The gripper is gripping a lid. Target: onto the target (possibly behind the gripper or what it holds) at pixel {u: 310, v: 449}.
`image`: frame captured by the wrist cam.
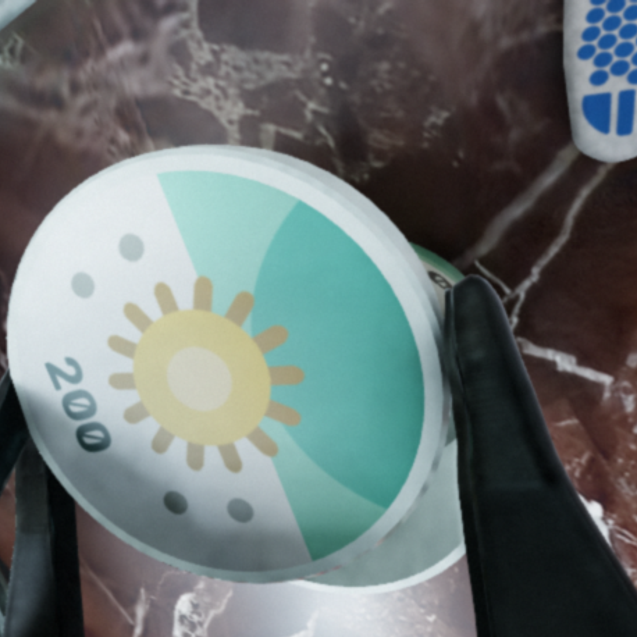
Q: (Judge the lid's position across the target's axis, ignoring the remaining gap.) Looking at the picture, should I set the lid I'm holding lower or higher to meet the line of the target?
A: lower

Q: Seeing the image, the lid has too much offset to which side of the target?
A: The left
